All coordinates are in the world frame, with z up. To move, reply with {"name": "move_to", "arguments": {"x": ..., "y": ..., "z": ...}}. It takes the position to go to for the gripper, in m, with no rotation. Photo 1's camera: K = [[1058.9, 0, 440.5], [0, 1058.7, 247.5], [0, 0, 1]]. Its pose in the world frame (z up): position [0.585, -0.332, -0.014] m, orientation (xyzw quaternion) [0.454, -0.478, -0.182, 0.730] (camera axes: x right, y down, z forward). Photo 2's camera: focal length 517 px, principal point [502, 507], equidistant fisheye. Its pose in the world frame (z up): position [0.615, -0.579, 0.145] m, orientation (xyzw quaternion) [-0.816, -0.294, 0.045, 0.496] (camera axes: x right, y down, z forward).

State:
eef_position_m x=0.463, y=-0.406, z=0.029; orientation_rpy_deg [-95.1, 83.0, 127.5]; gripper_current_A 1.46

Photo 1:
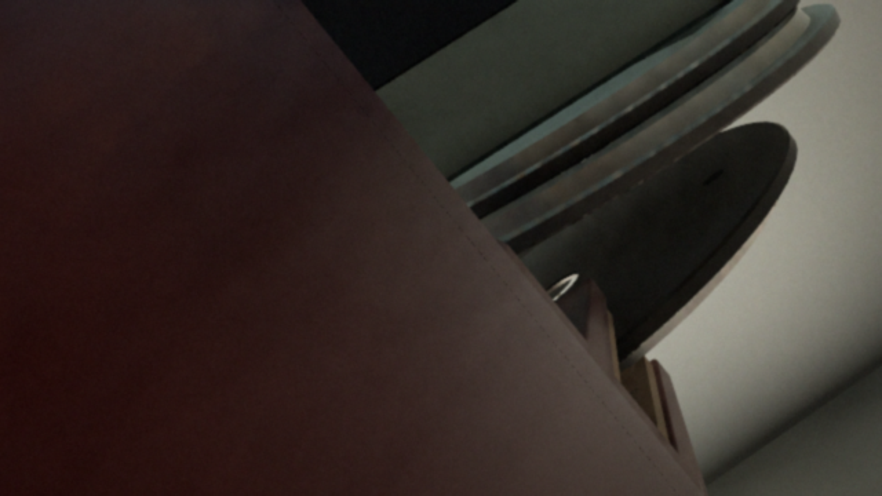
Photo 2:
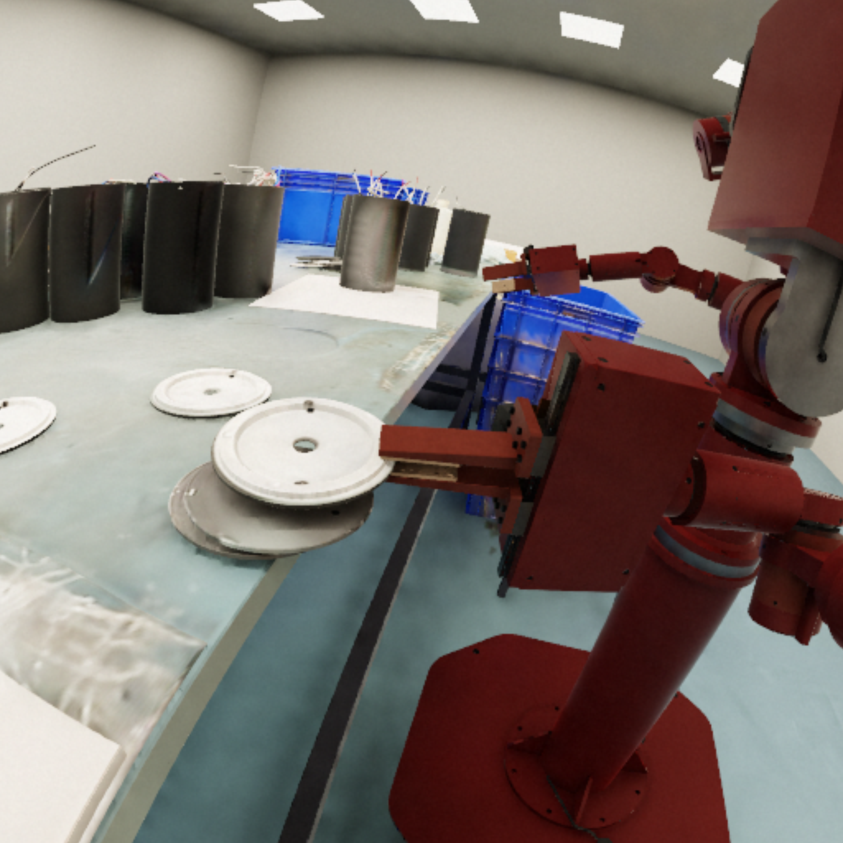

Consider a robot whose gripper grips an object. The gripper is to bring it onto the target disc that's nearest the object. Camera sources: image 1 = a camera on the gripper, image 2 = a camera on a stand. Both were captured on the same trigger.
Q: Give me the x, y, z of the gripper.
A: x=0.463, y=-0.406, z=0.029
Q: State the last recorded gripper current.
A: 1.46 A
